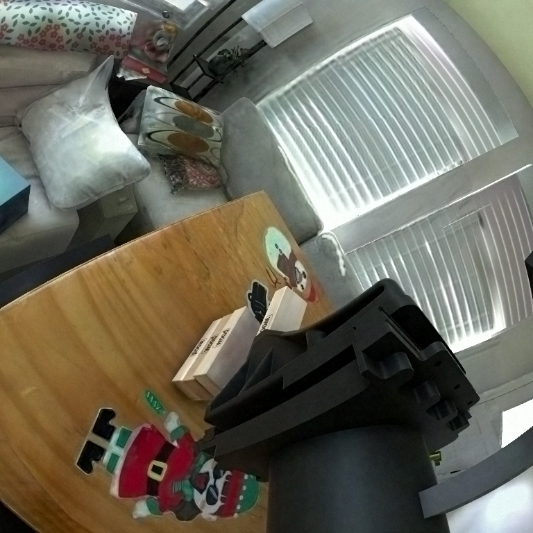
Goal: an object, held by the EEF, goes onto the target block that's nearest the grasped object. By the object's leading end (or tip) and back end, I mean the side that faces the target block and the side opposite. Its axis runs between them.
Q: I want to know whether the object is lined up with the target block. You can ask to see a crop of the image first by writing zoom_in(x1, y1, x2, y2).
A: zoom_in(160, 270, 330, 440)
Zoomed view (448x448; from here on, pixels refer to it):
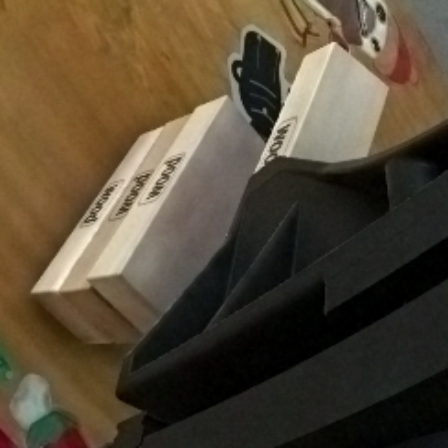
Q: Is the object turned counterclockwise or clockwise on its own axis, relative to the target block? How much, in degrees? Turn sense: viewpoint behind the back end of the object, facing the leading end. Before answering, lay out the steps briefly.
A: Across its leading end, its midline runs from x=260, y=154 to x=323, y=199
Matched to the target block, that would run from x=264, y=149 to x=320, y=205
So it's rolled about 10° counterclockwise
=> Counterclockwise, 10 degrees
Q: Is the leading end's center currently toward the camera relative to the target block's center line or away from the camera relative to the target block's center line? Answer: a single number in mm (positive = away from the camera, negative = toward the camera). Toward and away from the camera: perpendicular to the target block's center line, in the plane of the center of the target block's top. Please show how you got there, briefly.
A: Leading end at x=293, y=177, target block at x=205, y=203
Gap along the axis ≈ 20.8 mm
Pushed straight on, it lands at x=238, y=193
Its miss has a component of 34.4 px away from the camera
Scale that way ≈ 2.24 px/mm
Offset = 34.4 / 2.24 = 15.4 mm
=> 15.4
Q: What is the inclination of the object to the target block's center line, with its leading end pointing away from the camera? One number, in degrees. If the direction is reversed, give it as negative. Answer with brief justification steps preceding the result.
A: Leading end at x=293, y=177
10 mm back along its center line: x=315, y=171
If it were straight, that would be at x=321, y=169
The difference has a component of 5.3 px toward the camera
At about 1.98 px/mm, that's 5.3 / 1.98 = 2.7 mm
Its back end leans asin(2.7 / 10) = 16° that way, so its leading end points away from the camera
=> 16
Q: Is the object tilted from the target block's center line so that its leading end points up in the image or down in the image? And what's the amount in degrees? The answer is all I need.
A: 0 degrees
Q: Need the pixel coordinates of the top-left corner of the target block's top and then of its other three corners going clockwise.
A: x=227, y=92, x=272, y=148, x=181, y=335, x=116, y=273
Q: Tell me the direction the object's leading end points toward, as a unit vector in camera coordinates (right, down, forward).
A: [-0.60, 0.38, 0.71]
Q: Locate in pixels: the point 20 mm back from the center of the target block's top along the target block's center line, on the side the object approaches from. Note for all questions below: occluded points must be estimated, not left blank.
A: x=258, y=188
